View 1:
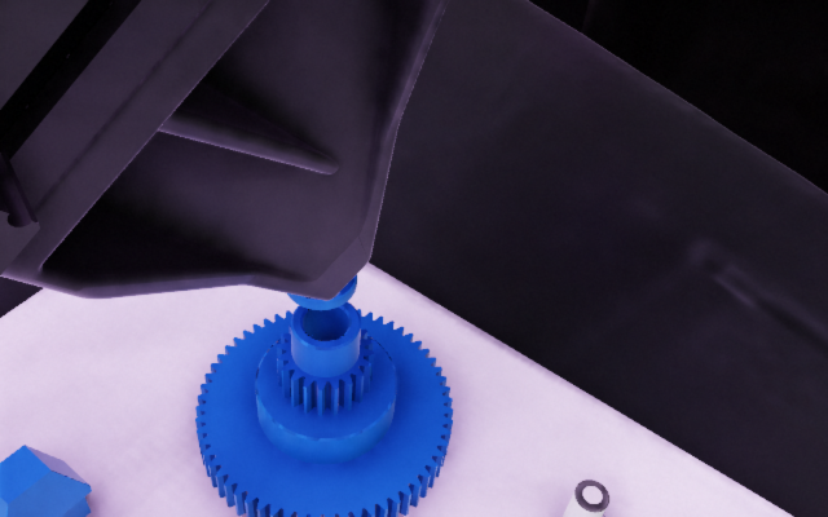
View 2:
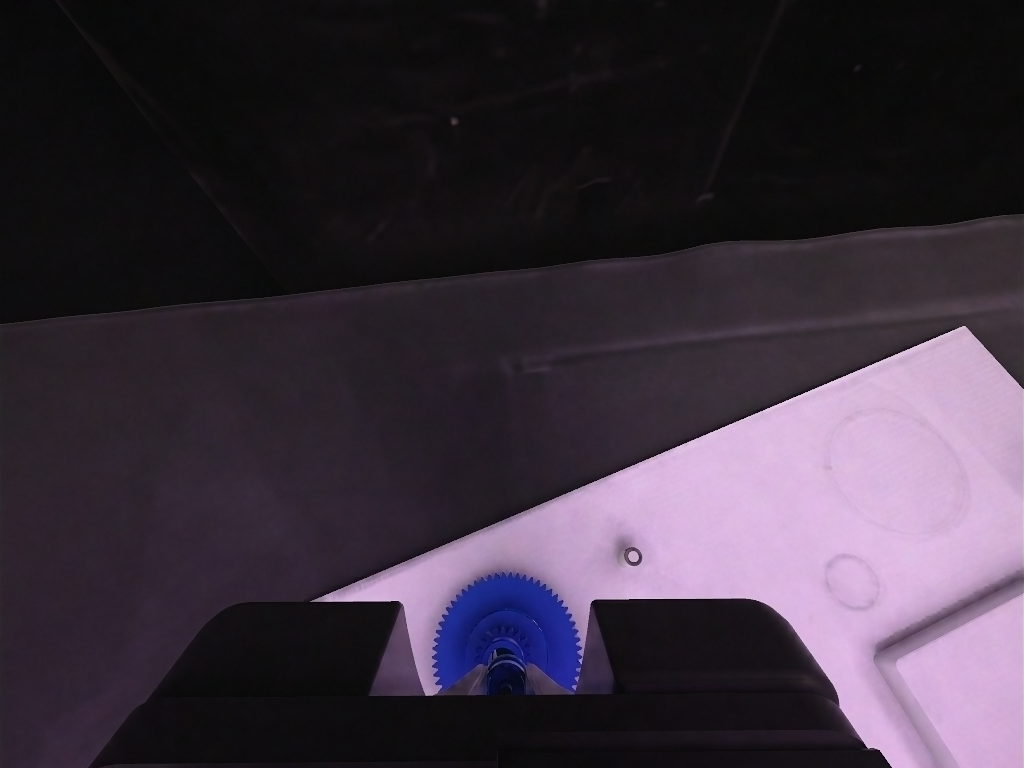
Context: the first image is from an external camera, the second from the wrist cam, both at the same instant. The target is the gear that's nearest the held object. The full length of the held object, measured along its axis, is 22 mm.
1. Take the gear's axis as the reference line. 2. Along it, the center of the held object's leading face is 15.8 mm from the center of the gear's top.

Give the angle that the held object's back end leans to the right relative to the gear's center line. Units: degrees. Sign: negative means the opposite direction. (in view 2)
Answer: 1
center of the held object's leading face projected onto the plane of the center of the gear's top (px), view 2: (508, 672)
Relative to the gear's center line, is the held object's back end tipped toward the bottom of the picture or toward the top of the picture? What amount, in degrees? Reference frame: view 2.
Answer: 0 degrees
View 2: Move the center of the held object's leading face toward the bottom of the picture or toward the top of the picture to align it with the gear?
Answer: up
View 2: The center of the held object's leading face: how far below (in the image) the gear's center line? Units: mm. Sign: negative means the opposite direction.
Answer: 2.5
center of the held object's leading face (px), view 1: (320, 283)
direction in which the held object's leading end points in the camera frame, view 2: [0.00, 0.40, 0.92]
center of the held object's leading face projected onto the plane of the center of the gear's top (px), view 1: (320, 332)
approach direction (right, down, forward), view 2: [0.02, 0.40, 0.92]
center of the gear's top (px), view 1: (326, 320)
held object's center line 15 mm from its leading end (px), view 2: (506, 689)
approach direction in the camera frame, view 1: [-0.08, 0.68, 0.73]
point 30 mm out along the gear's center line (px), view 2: (497, 678)
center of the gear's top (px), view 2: (502, 663)
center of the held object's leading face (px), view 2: (506, 680)
